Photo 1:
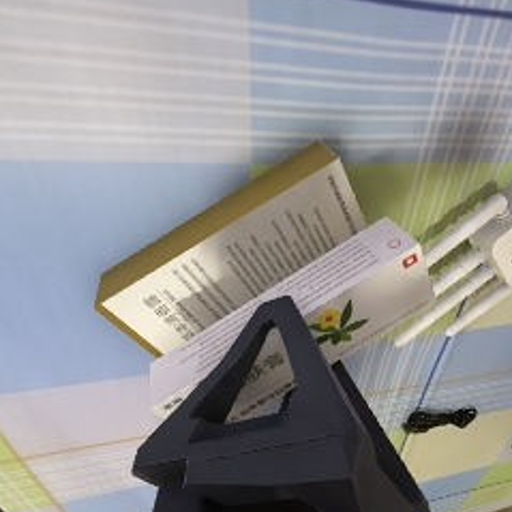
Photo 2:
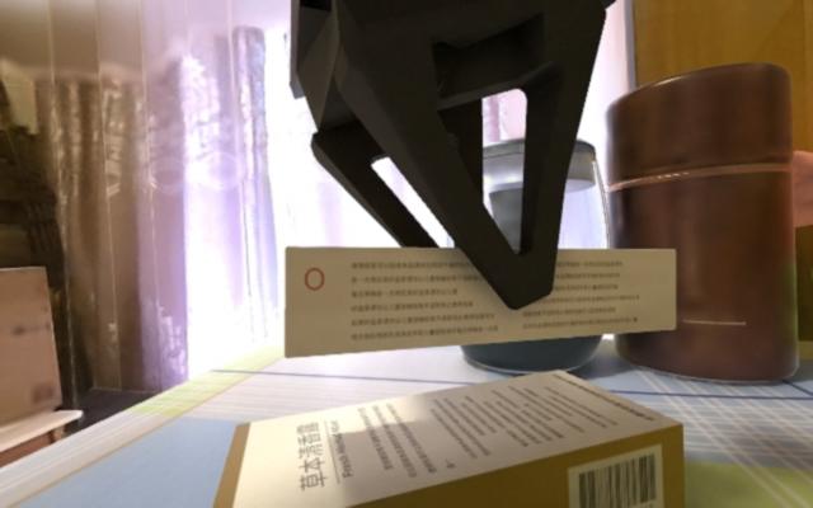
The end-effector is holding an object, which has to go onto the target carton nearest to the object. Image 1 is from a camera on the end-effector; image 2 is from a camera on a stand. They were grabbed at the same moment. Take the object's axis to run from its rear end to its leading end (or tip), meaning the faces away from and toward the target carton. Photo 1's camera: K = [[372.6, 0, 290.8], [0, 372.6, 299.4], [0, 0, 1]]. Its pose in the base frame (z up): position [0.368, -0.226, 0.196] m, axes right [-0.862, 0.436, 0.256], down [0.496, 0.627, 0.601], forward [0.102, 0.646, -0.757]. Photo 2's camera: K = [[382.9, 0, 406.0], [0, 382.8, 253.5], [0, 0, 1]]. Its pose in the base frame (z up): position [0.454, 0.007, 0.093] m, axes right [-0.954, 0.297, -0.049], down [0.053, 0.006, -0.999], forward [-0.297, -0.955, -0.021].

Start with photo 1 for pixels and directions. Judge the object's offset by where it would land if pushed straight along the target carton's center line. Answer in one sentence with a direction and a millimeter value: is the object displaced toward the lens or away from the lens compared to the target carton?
It is displaced 5.1 mm away from the lens.
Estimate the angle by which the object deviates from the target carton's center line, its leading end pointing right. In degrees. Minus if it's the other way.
-3.0
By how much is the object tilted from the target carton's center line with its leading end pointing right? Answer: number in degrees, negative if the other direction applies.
-3.0
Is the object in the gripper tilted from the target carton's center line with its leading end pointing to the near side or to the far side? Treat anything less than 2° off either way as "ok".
ok
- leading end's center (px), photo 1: (282, 315)
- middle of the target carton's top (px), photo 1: (243, 277)
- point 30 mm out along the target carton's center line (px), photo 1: (253, 312)
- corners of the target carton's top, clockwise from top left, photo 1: (91, 308), (339, 156), (377, 250), (169, 369)
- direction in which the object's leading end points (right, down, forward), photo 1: [-0.30, -0.57, 0.77]
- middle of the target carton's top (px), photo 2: (447, 423)
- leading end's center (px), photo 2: (483, 330)
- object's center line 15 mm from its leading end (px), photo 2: (483, 285)
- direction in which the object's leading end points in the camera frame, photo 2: [0.00, 1.00, 0.00]
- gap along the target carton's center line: 33.0 mm
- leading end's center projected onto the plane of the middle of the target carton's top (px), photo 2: (487, 428)
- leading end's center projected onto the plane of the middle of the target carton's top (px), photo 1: (268, 277)
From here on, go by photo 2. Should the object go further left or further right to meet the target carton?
left
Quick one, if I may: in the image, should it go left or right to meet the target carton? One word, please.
left
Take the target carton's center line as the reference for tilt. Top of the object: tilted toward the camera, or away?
Away
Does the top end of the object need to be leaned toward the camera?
Yes
